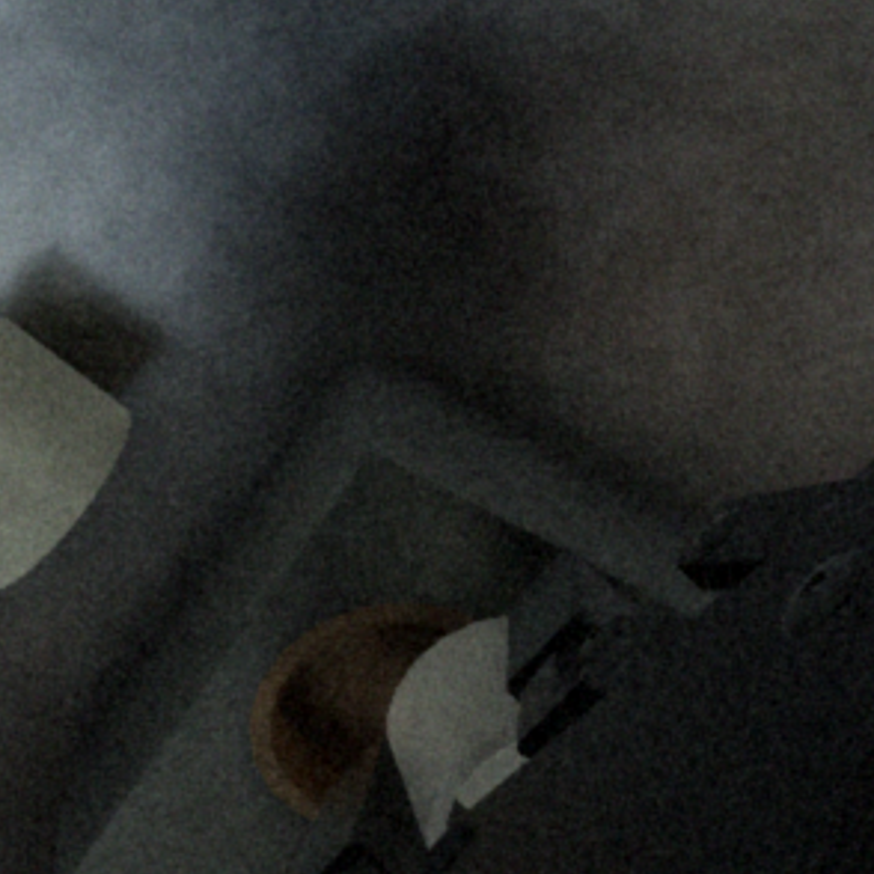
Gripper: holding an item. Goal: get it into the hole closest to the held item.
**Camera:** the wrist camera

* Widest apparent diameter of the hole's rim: 245 px
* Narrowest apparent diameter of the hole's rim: 195 px
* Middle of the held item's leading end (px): x=491, y=704
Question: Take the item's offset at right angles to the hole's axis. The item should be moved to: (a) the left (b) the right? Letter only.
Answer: a
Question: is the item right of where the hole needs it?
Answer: yes
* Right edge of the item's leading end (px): x=594, y=671
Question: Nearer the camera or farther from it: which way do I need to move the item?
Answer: Farther from it.
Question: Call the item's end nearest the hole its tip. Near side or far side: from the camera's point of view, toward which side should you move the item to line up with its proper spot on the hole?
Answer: Far side
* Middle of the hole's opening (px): x=393, y=722
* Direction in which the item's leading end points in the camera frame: [-0.27, -0.36, 0.89]
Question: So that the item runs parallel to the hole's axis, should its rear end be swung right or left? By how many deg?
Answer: 8 deg left
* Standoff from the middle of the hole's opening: 3.2 mm
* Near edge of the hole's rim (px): x=371, y=622
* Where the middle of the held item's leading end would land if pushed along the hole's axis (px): x=485, y=680
